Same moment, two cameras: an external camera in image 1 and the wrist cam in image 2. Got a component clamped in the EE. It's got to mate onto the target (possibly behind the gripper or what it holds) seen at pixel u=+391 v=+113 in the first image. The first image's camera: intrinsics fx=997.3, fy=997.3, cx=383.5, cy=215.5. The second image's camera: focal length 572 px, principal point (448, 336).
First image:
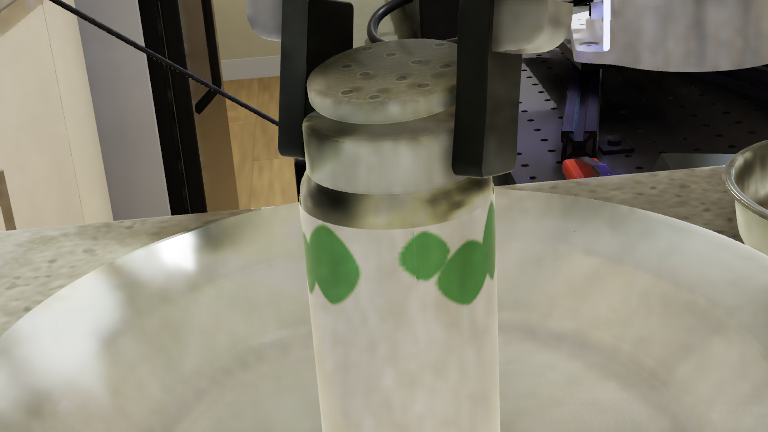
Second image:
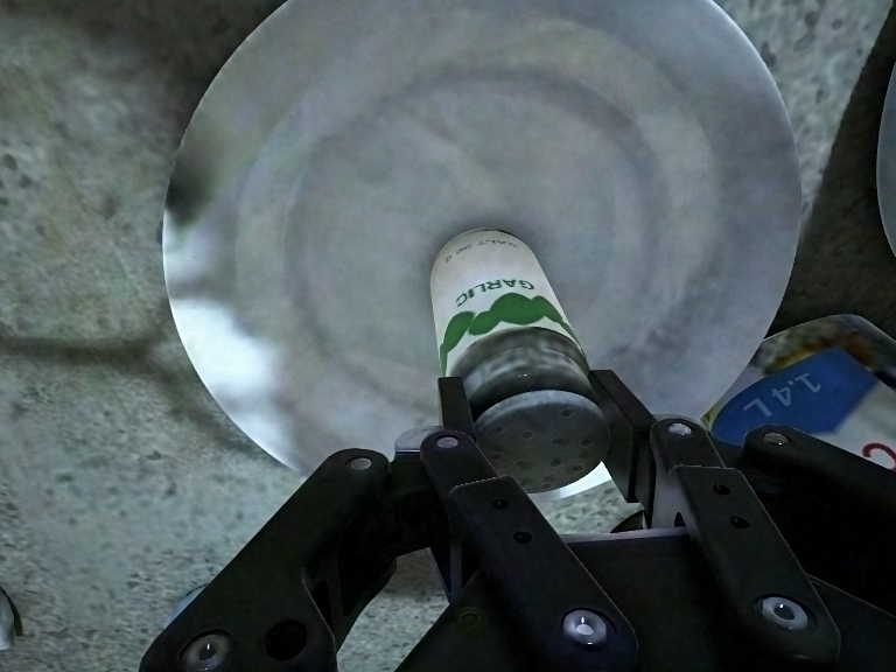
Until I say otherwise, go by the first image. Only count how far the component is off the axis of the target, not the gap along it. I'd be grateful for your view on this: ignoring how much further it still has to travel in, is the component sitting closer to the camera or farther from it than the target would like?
farther

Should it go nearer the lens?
Yes

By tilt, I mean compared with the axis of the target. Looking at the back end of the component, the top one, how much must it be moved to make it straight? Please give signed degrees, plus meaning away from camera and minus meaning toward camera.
+7°

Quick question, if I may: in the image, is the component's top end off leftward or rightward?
It is off 4° leftward.

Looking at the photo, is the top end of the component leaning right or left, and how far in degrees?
Left, 4°

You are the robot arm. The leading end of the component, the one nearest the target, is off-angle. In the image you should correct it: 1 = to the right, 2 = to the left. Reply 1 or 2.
2

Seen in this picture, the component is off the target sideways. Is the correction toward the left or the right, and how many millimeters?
Toward the left, 0.9 mm
